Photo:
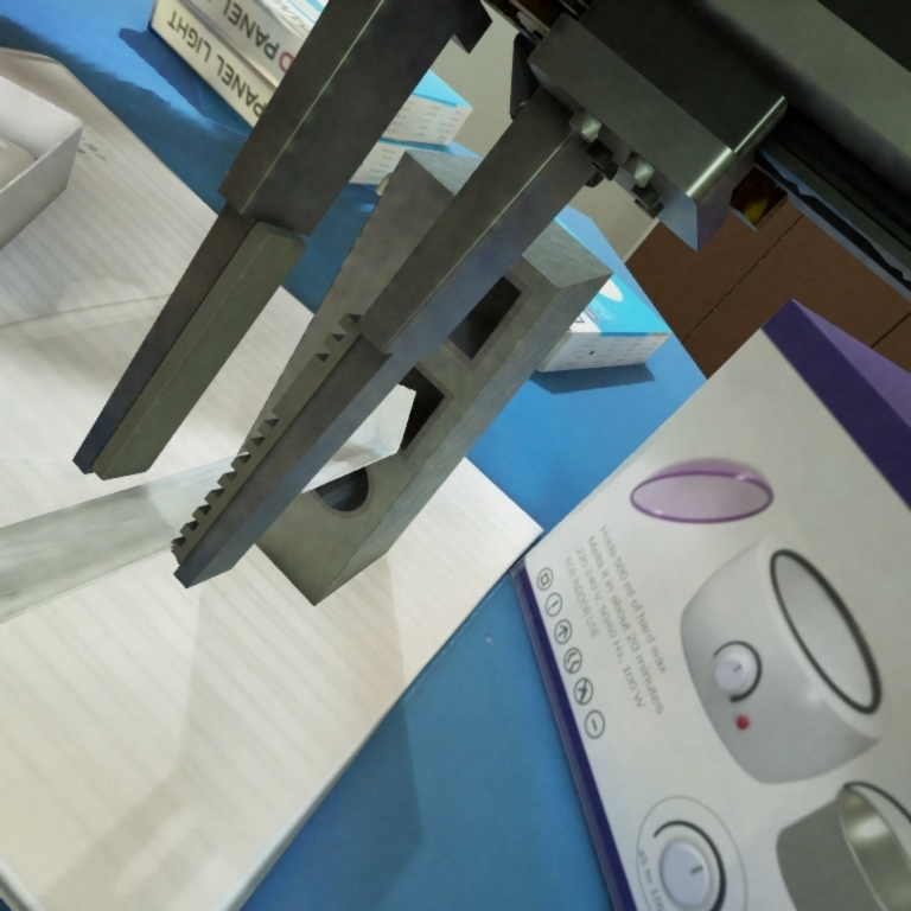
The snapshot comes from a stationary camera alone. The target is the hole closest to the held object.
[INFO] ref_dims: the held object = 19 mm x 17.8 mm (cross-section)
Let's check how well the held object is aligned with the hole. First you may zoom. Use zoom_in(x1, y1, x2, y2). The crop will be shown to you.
zoom_in(290, 240, 550, 500)
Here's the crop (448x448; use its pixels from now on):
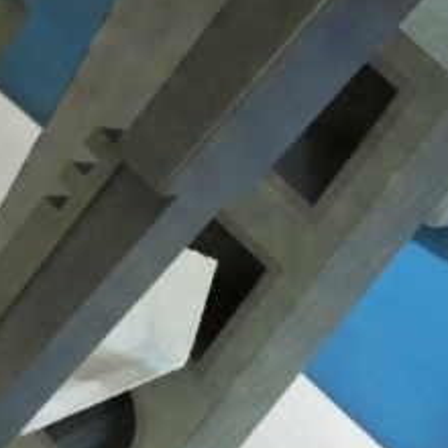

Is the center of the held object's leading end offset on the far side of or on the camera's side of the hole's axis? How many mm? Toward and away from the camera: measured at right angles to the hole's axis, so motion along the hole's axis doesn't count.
2.3 mm to the far side

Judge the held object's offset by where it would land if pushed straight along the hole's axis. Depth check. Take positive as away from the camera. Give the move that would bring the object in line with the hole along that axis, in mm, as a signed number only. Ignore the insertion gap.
-2.3

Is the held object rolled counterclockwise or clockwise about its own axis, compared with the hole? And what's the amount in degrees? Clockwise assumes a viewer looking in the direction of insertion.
21° counterclockwise

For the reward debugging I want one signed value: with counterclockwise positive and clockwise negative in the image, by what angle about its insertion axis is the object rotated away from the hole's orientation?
21°

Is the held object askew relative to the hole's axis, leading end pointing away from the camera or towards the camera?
Away

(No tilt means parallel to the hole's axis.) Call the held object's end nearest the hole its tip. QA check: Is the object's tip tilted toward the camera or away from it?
The tip is tilted 7° away from the camera.

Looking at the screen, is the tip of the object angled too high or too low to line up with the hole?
Too low

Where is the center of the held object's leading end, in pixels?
(151, 290)

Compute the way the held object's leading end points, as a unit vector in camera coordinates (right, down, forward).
[0.39, -0.21, 0.90]

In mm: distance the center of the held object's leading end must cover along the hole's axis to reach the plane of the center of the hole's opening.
6.6 mm

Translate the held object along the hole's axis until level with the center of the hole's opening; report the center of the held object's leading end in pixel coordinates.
(173, 281)
